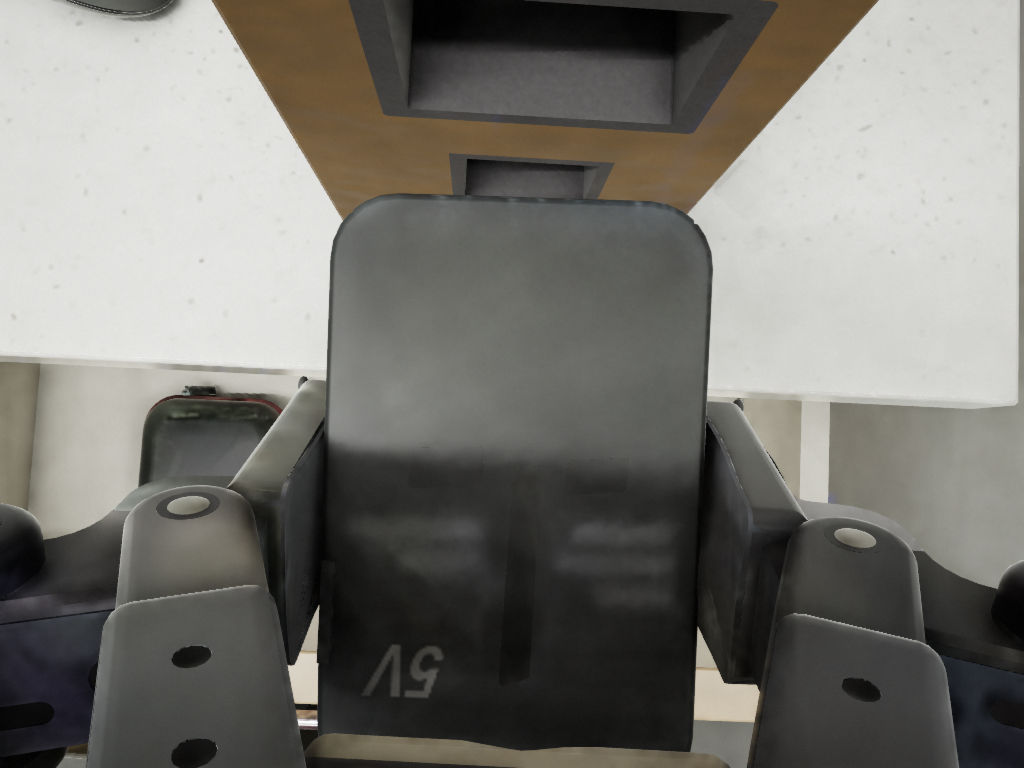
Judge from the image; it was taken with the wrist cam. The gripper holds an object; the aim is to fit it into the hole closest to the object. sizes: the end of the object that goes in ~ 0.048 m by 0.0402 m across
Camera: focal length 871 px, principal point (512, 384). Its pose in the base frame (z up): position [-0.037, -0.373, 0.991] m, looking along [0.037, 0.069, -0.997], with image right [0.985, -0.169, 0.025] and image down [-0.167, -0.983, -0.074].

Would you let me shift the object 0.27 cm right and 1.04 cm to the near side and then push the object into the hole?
Not yet. That move goes the wrong way. Swing the object's rear end 6° to the near side, pivoting on its leading end. Shift the object 0.27 cm right and 1.04 cm to the far side. Then push it straight in.
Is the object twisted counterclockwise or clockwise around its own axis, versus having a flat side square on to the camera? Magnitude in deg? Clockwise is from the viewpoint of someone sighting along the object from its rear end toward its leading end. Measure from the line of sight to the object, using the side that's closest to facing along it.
1° clockwise
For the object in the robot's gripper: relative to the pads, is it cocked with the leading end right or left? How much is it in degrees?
1° left
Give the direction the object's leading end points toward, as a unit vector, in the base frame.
[0.20, 0.97, 0.11]
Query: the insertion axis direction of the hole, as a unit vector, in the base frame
[0.21, 0.98, 0.00]
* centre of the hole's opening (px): (548, 68)
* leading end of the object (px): (524, 218)
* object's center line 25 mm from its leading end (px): (517, 389)
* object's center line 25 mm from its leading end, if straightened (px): (516, 389)
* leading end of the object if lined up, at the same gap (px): (541, 236)
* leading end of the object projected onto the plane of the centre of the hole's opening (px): (532, 36)
